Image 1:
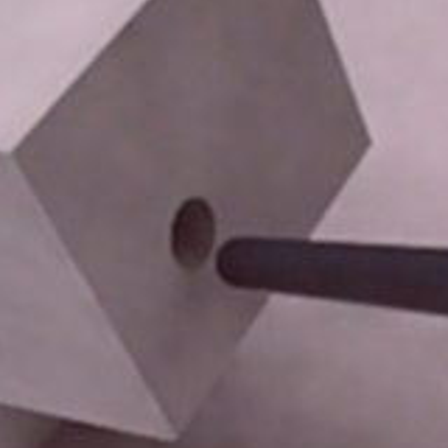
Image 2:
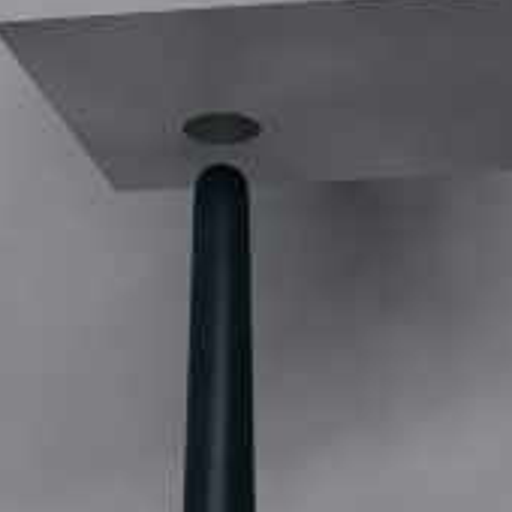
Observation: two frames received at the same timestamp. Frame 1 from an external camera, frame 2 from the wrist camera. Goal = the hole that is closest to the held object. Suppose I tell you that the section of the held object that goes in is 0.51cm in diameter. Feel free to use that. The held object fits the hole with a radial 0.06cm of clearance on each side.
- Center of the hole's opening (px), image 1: (193, 233)
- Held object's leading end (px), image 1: (221, 260)
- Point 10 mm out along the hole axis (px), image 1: (292, 246)
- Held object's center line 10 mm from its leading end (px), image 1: (319, 270)
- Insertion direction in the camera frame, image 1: [-0.85, -0.10, 0.52]
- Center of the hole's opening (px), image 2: (221, 129)
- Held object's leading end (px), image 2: (221, 166)
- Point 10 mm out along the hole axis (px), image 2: (221, 251)
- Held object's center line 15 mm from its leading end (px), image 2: (220, 346)
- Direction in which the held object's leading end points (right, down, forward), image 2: [0.00, -0.98, 0.18]
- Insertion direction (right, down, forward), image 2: [-0.01, -0.99, 0.14]
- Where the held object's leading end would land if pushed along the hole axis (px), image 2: (221, 141)
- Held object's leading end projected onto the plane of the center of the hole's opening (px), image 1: (201, 257)
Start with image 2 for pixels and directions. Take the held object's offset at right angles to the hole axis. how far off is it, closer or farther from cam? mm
farther, 2.5 mm
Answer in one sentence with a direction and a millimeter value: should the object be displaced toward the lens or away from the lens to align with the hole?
It should be displaced 2.5 mm toward the lens.
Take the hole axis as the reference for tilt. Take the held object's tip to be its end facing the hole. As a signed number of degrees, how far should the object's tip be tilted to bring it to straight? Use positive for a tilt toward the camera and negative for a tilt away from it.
+2°
